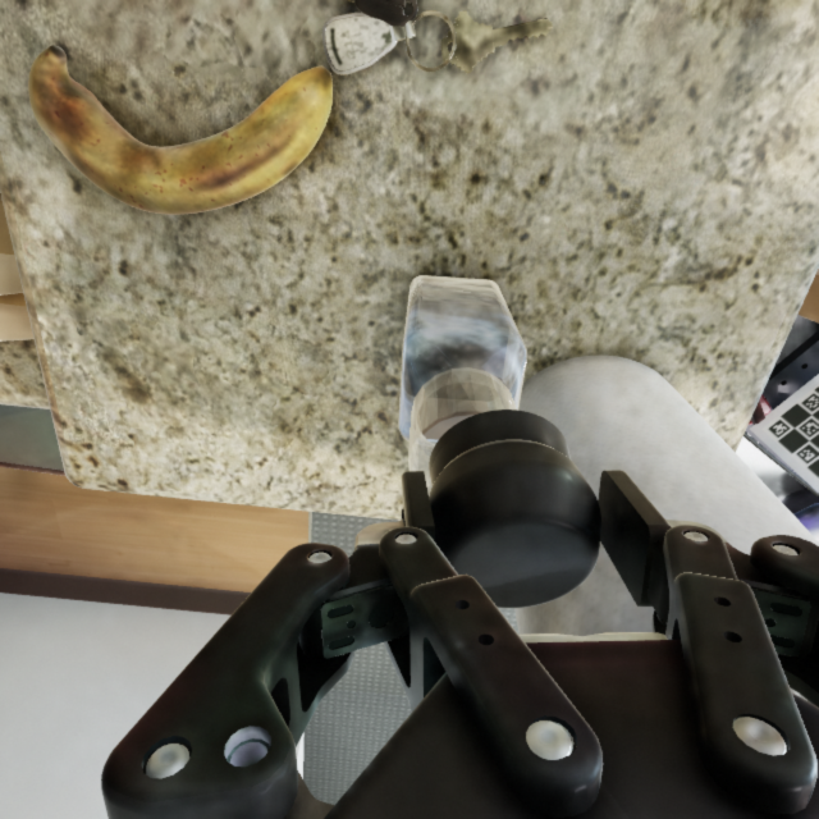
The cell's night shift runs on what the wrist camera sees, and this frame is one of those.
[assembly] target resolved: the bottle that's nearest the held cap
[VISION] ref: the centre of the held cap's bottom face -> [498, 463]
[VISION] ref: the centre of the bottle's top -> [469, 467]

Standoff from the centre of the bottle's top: 6.3 mm
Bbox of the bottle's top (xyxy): [410, 414, 529, 514]
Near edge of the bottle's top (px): [460, 415]
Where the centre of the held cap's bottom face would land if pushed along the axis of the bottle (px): [496, 453]
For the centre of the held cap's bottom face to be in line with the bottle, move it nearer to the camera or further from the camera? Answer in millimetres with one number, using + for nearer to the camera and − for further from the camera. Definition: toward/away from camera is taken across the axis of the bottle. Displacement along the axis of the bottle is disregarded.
-4.1
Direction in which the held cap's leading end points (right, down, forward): [-0.02, -0.62, 0.79]
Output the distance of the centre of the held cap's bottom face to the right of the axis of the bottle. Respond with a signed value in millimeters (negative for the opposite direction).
10.1
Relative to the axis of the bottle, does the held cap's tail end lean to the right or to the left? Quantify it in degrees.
0°
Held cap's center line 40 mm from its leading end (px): [518, 561]
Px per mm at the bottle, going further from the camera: 2.3
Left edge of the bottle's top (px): [410, 476]
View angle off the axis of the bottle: 34°
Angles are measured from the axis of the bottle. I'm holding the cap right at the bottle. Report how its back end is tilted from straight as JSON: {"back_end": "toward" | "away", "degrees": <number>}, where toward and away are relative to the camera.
{"back_end": "away", "degrees": 11}
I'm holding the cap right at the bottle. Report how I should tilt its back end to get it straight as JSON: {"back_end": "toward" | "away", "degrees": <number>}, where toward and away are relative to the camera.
{"back_end": "toward", "degrees": 11}
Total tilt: 11°
